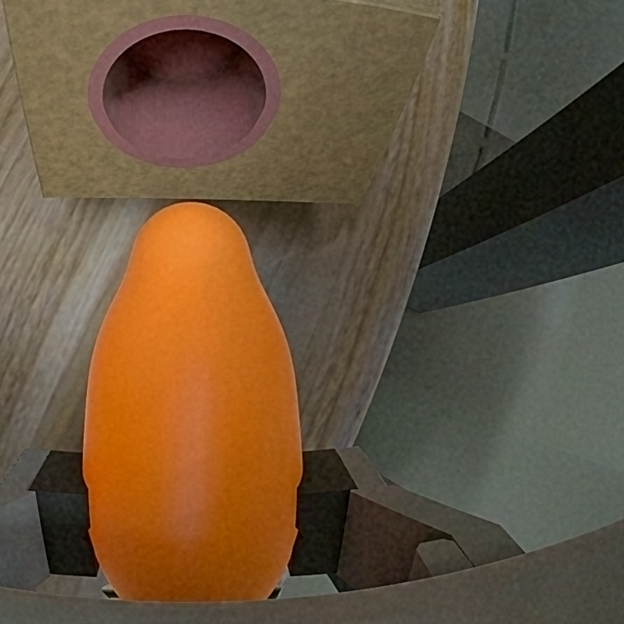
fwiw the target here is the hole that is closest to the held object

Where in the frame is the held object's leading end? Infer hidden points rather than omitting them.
(190, 204)
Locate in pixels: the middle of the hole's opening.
(184, 100)
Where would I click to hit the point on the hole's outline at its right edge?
(265, 98)
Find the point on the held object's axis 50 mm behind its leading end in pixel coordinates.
(192, 487)
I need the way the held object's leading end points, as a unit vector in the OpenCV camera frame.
[-0.01, -0.98, 0.19]
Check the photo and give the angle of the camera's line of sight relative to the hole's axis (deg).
37°
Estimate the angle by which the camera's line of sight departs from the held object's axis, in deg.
73°
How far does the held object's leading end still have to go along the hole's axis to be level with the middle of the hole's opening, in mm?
31.7 mm
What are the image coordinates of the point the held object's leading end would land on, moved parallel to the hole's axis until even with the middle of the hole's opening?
(186, 98)
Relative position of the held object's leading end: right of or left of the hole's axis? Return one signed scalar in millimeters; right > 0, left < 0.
0.5
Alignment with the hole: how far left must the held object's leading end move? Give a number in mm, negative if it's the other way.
0.5
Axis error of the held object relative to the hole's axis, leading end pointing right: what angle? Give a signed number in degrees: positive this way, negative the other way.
1
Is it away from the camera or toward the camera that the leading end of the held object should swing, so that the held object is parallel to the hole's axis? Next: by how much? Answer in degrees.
away, 24°
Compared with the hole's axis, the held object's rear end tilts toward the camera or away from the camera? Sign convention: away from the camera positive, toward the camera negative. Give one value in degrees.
24
